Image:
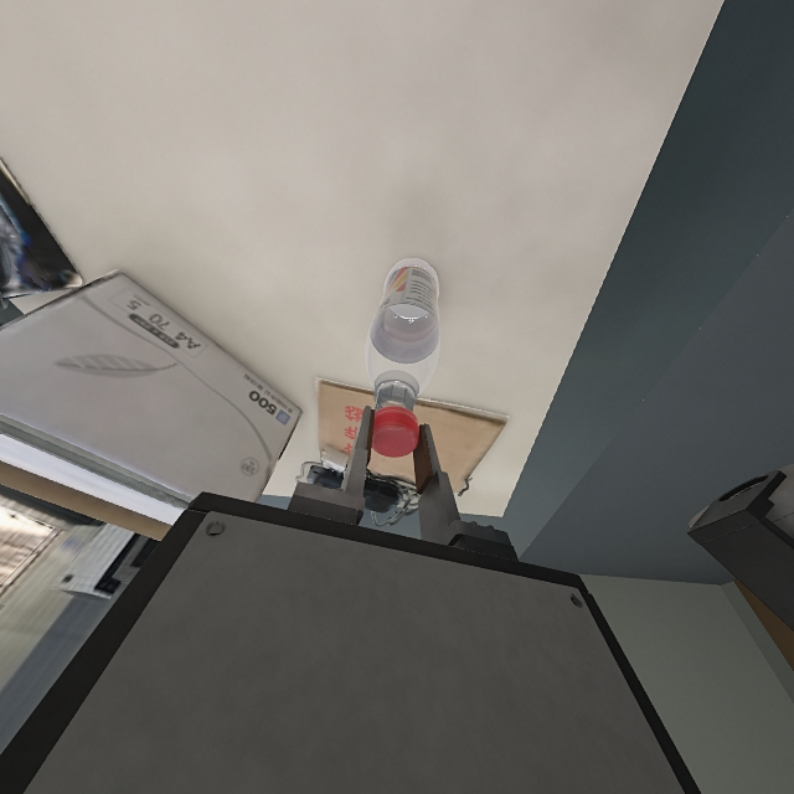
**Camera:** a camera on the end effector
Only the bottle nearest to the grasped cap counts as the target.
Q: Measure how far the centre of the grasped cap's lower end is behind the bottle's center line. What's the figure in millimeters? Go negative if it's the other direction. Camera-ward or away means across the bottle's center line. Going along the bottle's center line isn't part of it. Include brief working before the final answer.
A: Leading end at (394, 423), bottle at (392, 413)
Gap along the axis ≈ 5.3 mm
Pushed straight on, it lands at (395, 417)
Its miss has a component of 3.8 px away from the viewer
Scale that way ≈ 0.98 px/mm
Offset = 3.8 / 0.98 = 3.9 mm
Answer: 3.9
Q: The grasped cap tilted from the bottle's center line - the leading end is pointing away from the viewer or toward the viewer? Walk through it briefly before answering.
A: Leading end at (394, 423)
10 mm back along its center line: (393, 434)
If it were straight, that would be at (393, 434)
The difference has a component of 0.8 px toward the viewer
At about 0.96 px/mm, that's 0.8 / 0.96 = 0.8 mm
Its rear end leans asin(0.8 / 10) = 5° that way, so its leading end points away from the viewer
Answer: away
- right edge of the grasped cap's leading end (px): (418, 425)
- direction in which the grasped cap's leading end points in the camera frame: [0.05, -0.63, 0.77]
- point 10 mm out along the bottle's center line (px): (391, 424)
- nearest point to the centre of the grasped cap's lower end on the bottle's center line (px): (391, 418)
